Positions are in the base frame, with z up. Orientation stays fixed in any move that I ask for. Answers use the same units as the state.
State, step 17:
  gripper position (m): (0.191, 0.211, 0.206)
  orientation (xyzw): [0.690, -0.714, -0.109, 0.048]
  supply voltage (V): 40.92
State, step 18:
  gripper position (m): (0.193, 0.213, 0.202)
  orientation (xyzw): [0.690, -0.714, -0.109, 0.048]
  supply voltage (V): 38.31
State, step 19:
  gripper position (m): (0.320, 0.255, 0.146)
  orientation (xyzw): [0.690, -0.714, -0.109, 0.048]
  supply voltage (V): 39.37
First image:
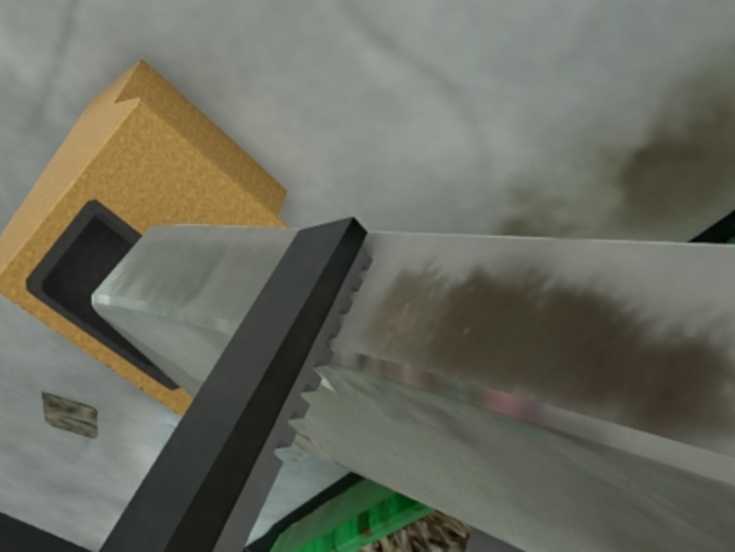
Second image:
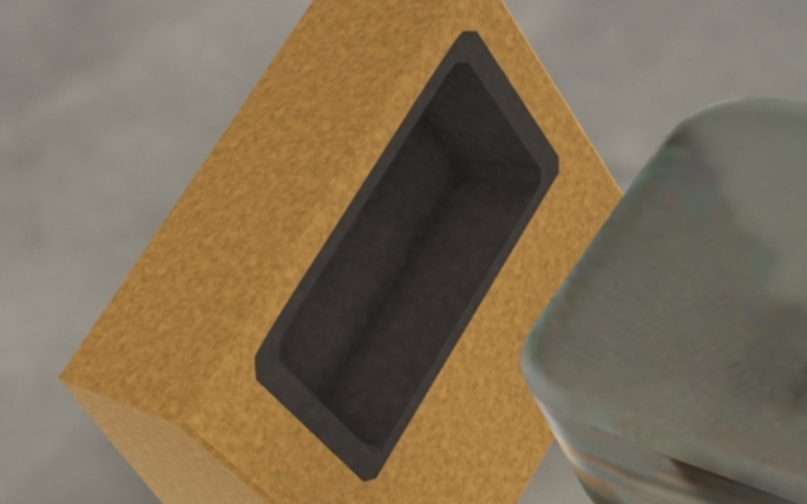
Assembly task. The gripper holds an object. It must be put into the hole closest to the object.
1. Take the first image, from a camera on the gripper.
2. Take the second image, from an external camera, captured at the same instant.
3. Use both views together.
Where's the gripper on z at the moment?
0.146
